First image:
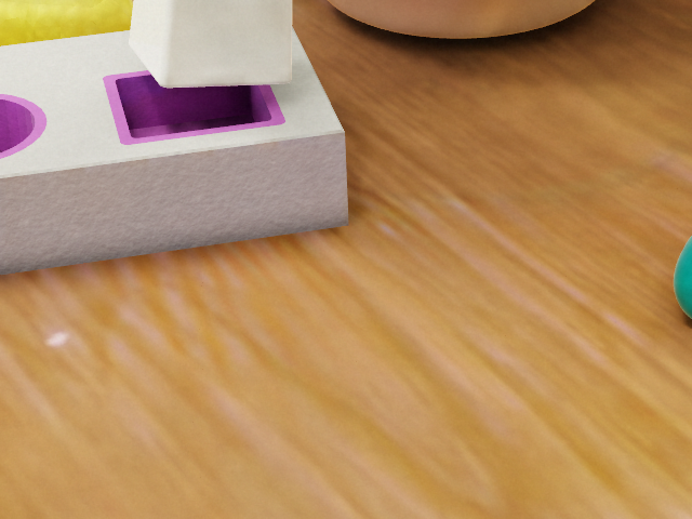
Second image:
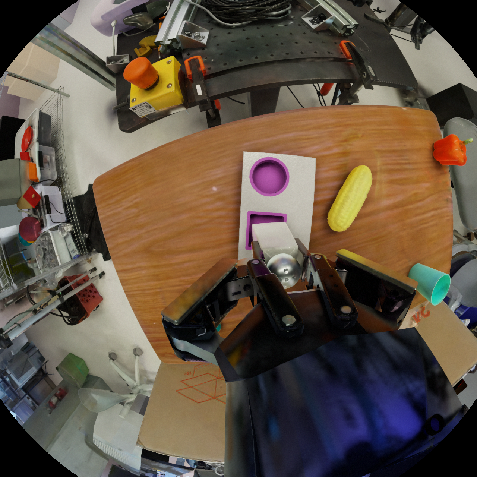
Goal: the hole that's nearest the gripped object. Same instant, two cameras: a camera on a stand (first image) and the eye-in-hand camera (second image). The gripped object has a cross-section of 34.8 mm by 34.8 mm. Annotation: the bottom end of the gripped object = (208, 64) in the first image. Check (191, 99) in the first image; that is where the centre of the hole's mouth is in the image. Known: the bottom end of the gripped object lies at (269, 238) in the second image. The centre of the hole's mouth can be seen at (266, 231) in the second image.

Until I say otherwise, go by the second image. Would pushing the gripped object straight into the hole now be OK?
No. Swing the gripped object's back end 5° to the left and 9° toward the top of the picture, pivoting on its leading end. Turn it 7° clockwise, as seen from its back end. Shift the gripped object 3.1 mm to the left and 5.7 mm toward the top of the picture. Then push it straight in.
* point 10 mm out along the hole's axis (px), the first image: (188, 64)
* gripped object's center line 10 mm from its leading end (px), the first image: (211, 27)
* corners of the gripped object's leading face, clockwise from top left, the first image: (127, 45), (252, 42), (293, 84), (160, 89)
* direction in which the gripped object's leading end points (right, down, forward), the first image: [-0.09, 0.91, 0.40]
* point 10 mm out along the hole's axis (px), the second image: (266, 233)
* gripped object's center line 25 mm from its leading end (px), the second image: (273, 248)
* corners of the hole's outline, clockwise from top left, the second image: (250, 213), (284, 216), (281, 249), (248, 247)
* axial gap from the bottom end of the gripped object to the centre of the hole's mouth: 7.6 mm
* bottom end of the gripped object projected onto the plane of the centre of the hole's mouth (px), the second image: (268, 237)
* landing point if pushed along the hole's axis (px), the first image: (210, 91)
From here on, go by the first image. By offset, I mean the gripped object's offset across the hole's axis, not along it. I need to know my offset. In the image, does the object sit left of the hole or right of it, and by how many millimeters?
Right of it, 5.1 mm
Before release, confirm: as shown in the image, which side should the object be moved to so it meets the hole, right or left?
Left
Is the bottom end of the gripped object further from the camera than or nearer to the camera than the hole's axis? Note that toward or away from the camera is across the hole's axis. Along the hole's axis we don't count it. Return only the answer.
further
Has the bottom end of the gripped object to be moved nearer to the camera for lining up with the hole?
yes
